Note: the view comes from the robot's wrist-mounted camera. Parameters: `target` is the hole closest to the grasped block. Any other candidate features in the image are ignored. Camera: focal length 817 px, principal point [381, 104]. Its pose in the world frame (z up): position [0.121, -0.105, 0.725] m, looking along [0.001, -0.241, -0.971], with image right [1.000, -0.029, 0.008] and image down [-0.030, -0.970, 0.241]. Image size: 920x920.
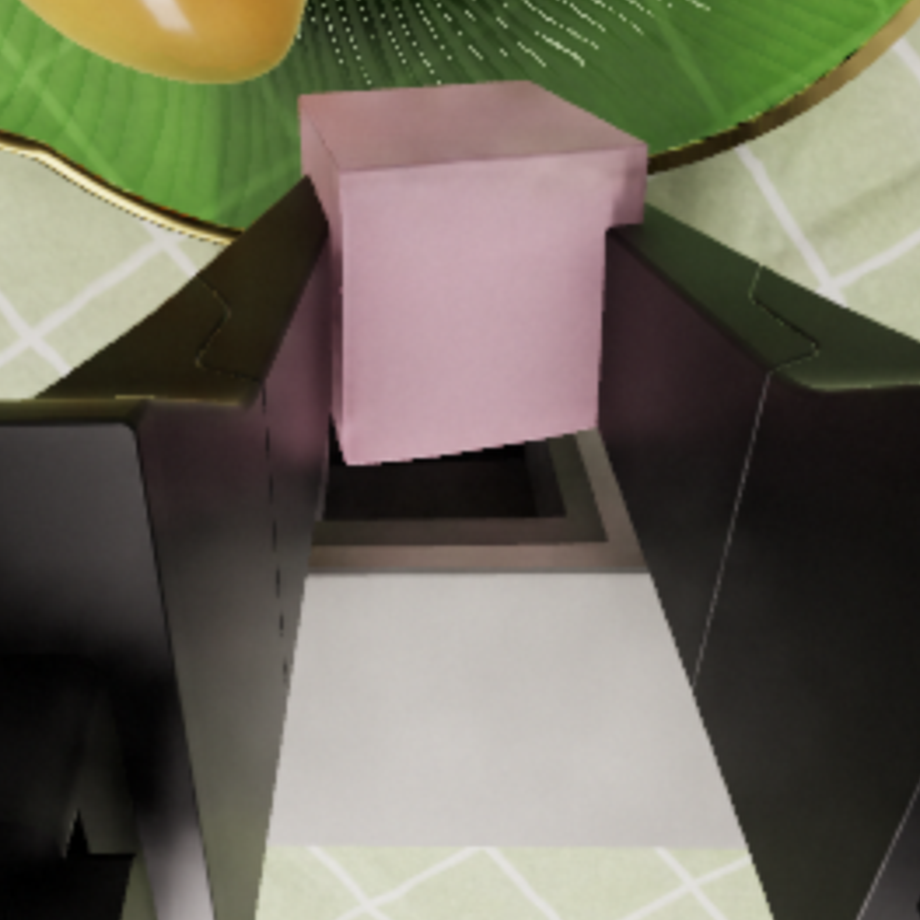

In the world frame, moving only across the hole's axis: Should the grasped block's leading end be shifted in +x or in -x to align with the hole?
-x
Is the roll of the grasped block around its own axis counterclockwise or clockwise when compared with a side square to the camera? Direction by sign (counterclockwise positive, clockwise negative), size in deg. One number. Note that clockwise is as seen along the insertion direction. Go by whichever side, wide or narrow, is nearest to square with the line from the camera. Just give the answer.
16
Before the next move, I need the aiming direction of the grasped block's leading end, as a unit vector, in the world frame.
[-0.01, -1.00, 0.00]
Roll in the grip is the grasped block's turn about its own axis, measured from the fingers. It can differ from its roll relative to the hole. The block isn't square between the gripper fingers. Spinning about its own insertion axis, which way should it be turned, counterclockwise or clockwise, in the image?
clockwise
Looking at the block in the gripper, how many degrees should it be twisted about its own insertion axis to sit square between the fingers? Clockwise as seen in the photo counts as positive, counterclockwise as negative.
9°
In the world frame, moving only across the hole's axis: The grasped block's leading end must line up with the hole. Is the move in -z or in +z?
-z
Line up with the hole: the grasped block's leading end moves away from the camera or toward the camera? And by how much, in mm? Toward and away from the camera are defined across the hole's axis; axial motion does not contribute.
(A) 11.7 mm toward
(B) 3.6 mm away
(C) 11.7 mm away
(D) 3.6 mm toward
C
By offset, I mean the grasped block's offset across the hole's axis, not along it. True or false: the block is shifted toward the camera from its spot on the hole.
True
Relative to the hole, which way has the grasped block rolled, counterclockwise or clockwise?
counterclockwise
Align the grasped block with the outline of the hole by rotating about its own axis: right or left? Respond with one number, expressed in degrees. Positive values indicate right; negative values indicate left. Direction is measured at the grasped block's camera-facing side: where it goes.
-13
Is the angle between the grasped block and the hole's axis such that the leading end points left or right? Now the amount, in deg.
left, 1 degree
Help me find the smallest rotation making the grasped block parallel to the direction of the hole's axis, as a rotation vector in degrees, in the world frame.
[0, 0, 1]
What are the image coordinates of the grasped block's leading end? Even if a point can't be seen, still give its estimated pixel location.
[449, 366]
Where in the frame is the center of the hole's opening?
[429, 431]
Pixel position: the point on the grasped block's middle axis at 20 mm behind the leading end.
[449, 222]
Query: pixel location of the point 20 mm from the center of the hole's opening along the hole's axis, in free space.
[427, 310]
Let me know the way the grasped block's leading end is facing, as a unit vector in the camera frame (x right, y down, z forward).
[0.02, 0.97, 0.24]
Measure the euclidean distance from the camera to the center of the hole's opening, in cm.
13.2 cm
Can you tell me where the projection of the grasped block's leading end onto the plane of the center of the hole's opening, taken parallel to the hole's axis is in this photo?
[450, 486]
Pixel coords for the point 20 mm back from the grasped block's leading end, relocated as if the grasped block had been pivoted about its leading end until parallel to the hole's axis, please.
[447, 223]
